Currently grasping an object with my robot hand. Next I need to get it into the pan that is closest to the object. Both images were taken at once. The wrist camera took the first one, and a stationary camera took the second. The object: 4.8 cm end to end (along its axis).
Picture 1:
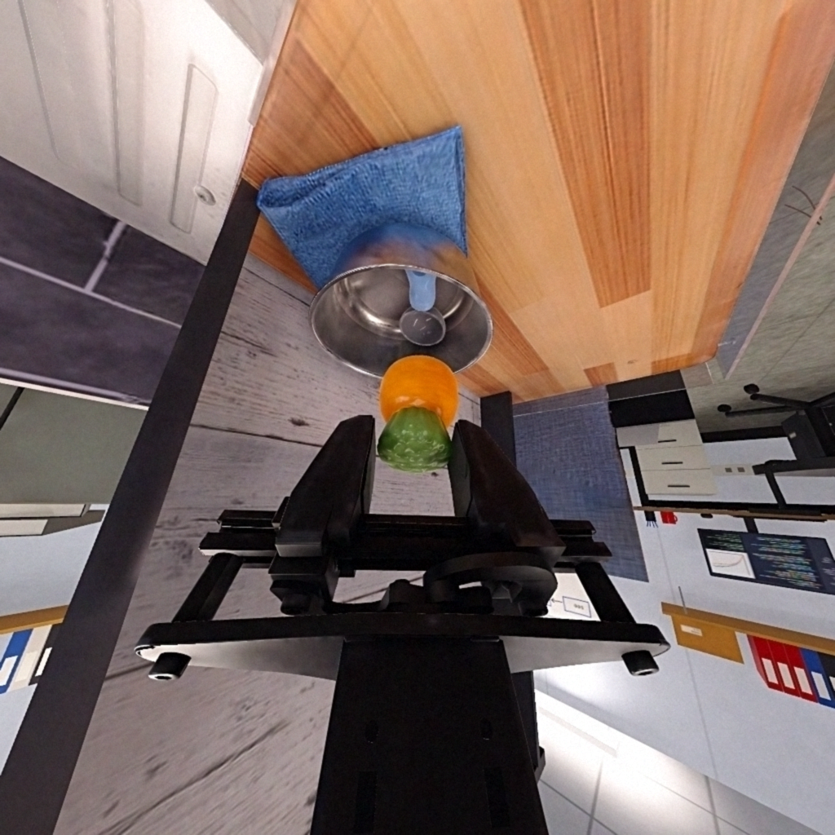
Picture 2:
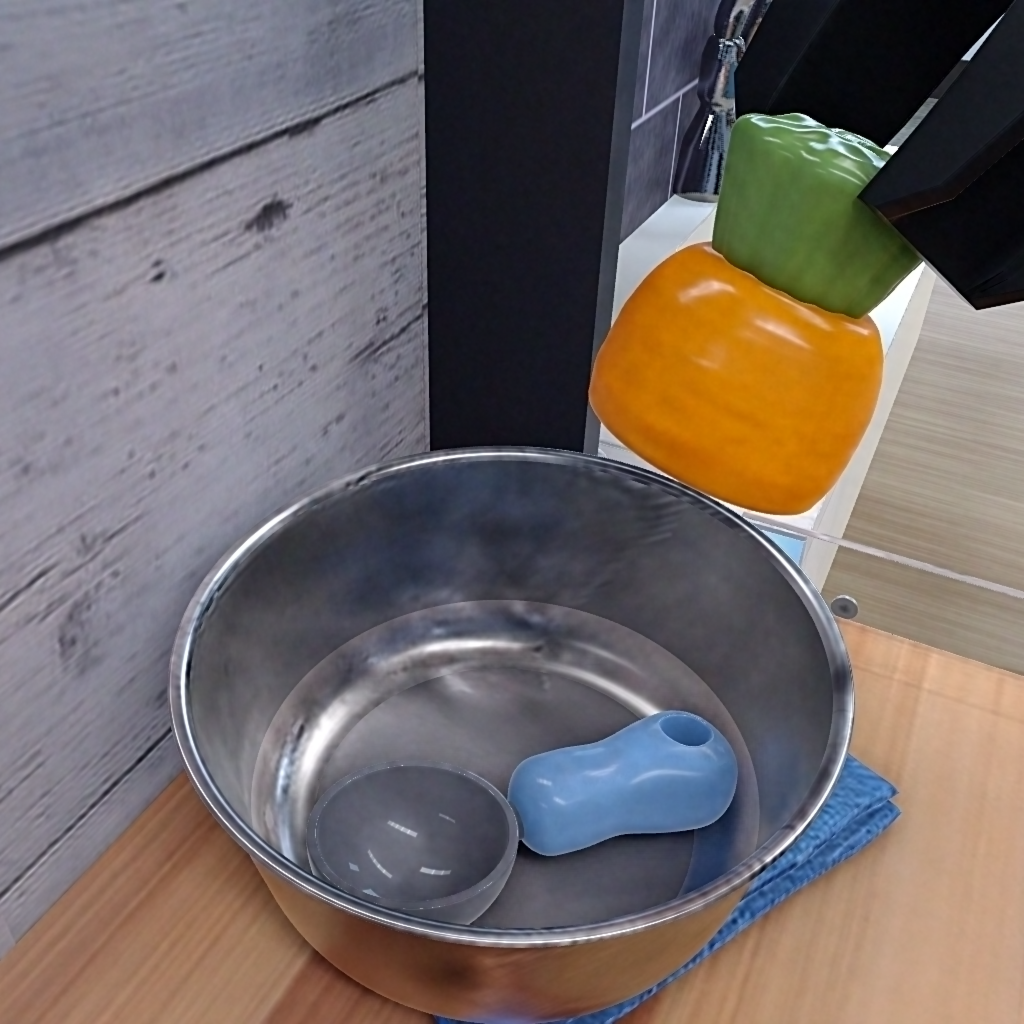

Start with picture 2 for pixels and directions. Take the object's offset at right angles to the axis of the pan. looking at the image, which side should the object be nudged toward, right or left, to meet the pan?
left
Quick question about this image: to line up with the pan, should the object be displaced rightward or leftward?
It should be displaced leftward.
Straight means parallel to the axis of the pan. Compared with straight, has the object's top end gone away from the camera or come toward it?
Away
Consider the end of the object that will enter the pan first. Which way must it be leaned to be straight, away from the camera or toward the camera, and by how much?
Away from the camera, 12°
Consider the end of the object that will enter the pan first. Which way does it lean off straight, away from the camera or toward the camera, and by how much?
Toward the camera, 12°
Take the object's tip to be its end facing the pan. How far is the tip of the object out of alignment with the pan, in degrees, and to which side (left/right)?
19 degrees, left
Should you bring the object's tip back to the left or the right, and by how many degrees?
The right, 19°
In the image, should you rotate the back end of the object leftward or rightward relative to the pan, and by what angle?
Leftward, 19°
